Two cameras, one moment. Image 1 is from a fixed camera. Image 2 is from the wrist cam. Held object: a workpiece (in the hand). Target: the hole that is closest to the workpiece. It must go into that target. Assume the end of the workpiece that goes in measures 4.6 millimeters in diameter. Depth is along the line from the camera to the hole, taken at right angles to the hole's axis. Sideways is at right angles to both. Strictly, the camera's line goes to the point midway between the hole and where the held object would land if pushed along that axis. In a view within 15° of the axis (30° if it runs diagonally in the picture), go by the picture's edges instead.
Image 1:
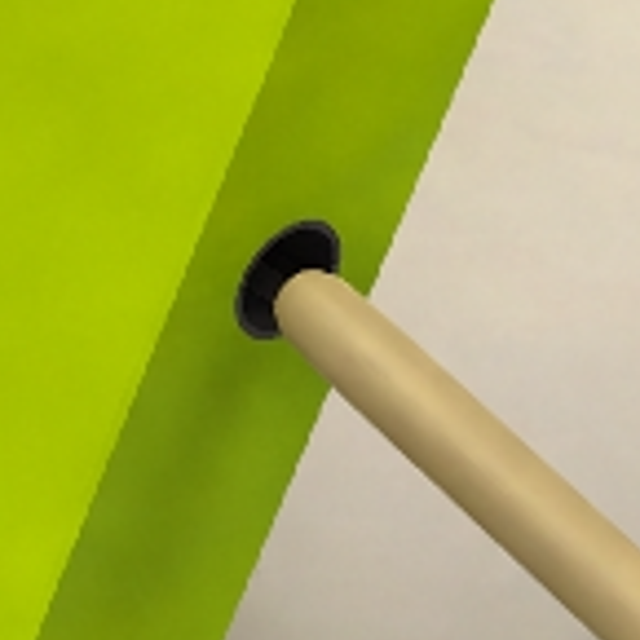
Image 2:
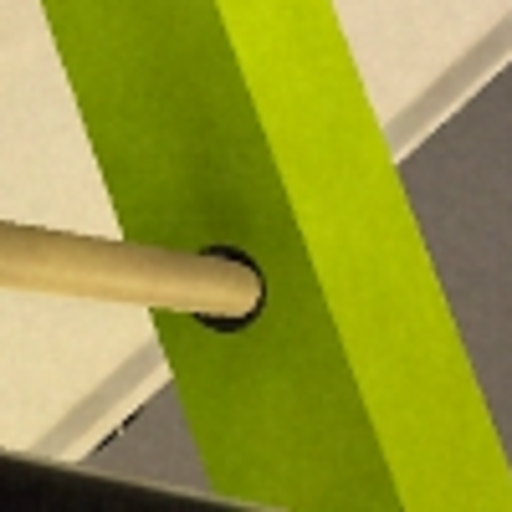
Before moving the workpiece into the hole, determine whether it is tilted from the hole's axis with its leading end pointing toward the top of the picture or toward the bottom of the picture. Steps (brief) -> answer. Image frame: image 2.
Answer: Leading end at [240, 289]
30 mm back along its center line: [97, 268]
If it were straight, that would be at [106, 309]
The difference has a component of 41.7 px toward the top of the picture
At about 13.81 px/mm, that's 41.7 / 13.81 = 3.0 mm
Its back end leans asin(3.0 / 30) = 6° that way, so its leading end points toward the bottom of the picture
So: Down
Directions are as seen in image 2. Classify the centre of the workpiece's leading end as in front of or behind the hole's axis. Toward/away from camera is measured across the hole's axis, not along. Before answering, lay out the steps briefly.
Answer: Image 2: leading end at [240, 289], hole at [223, 288]
Image 1: leading end at [299, 295], hole at [288, 280]
Let g be the gap along the axis, d the offset away from image 2's camera, and s the offset downward in image 2
s ≈ 0.3 mm
In image 2 it looks -1.3 mm out along the axis: 0.33 g + 0.94 d = -1.3
In image 1 it looks 0.9 mm out along the axis: 0.81 g + 0.58 d - 0.14 s = 0.9
Solving: g = 2.9 mm, d = -2.4 mm
So: In front
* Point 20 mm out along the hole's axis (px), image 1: [549, 472]
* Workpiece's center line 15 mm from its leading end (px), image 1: [482, 466]
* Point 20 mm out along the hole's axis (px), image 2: [138, 301]
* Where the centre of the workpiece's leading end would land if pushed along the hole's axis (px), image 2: [251, 287]
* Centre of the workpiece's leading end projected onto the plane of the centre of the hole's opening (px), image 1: [263, 268]
